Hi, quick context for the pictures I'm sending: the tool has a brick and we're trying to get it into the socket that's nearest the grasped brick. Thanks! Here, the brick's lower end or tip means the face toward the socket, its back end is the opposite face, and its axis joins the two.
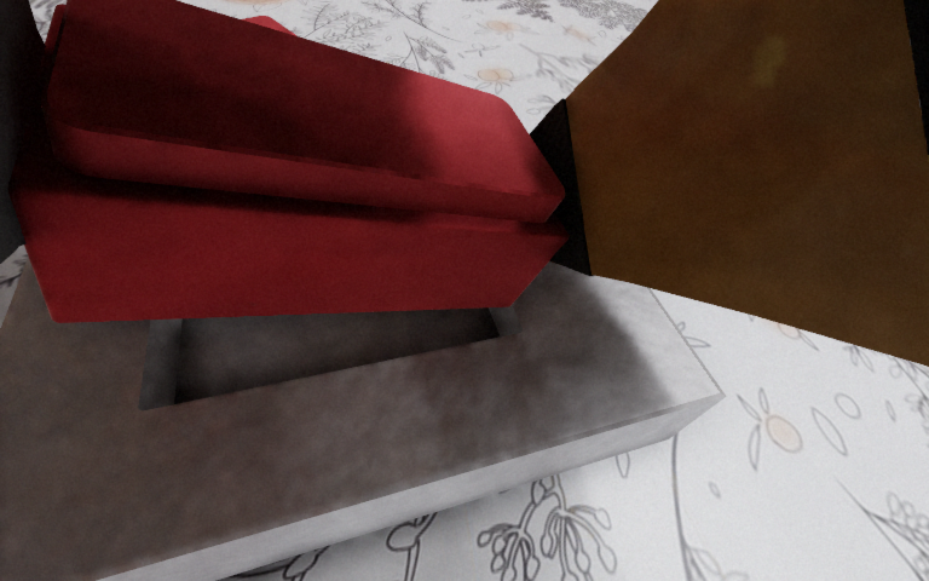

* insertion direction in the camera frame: [-0.12, 0.62, 0.78]

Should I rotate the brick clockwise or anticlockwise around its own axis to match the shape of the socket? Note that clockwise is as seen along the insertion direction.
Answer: clockwise

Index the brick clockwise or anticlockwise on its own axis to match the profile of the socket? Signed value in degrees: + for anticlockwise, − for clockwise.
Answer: -4
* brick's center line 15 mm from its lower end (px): [347, 162]
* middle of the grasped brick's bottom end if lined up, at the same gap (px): [330, 234]
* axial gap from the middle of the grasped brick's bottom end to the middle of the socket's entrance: 16 mm
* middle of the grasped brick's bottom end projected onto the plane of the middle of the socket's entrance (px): [336, 294]
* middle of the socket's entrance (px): [340, 294]

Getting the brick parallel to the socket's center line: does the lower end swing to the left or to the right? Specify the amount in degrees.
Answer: 19° right

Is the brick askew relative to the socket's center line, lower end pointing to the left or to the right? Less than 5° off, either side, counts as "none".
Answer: left
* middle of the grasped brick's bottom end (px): [325, 234]
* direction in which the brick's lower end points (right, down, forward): [-0.43, 0.60, 0.67]

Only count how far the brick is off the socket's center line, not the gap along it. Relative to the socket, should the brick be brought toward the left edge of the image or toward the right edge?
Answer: It should be brought toward the right edge.

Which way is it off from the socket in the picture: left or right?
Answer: Left
